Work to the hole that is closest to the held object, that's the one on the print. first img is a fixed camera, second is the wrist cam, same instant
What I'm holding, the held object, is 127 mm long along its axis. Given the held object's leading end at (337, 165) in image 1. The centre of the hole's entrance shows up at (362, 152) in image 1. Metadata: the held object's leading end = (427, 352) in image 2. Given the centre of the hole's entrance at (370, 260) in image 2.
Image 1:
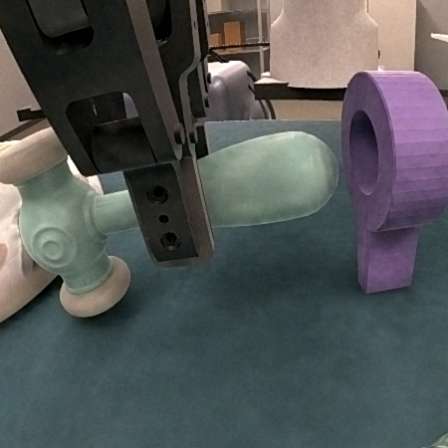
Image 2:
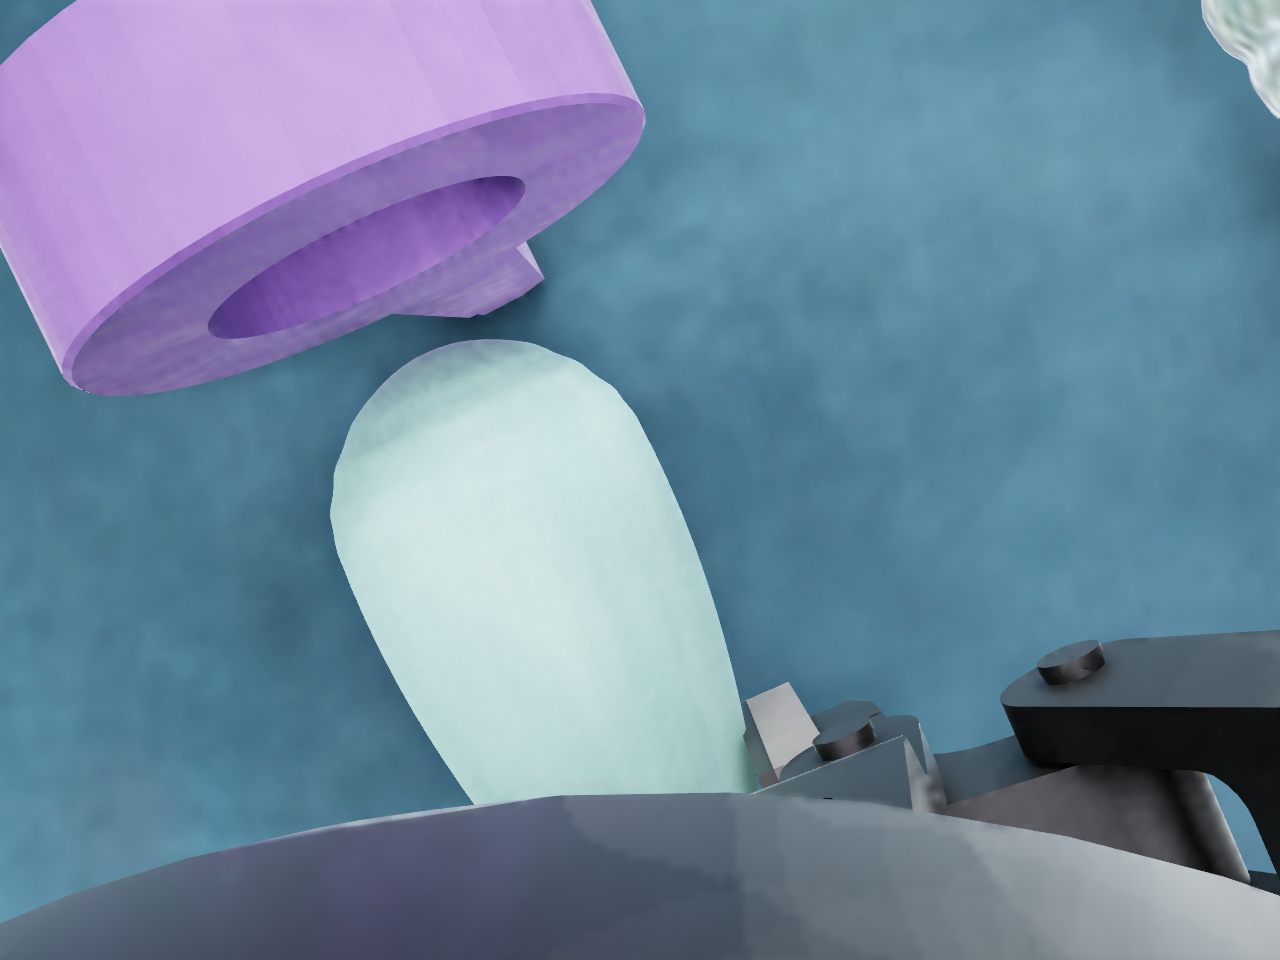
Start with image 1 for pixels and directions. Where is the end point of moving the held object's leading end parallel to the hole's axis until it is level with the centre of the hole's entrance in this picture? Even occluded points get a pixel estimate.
(362, 163)
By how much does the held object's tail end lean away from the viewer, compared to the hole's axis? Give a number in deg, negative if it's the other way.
4
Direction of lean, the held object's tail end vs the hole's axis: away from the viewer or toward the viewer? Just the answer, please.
away
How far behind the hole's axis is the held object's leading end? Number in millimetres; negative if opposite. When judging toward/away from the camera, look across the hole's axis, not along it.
1.2
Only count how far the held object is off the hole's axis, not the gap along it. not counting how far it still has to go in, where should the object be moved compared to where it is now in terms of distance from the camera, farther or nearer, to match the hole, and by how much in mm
nearer, 1.2 mm
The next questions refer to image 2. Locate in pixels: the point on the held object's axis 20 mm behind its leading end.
(514, 538)
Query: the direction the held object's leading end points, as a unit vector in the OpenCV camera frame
[-0.41, -0.91, -0.09]
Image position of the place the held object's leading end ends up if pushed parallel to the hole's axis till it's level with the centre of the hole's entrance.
(384, 264)
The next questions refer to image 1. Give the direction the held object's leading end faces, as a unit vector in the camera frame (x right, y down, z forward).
[0.98, -0.20, 0.08]
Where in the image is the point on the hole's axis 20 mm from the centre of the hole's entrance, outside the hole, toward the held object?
(308, 156)
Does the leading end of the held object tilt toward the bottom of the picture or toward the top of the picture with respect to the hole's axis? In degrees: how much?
5° up
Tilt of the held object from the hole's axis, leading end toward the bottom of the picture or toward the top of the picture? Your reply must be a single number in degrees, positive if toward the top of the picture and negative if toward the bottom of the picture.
5
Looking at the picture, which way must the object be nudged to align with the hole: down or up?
Up
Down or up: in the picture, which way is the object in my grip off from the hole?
down
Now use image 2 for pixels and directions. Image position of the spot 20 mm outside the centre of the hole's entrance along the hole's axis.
(463, 451)
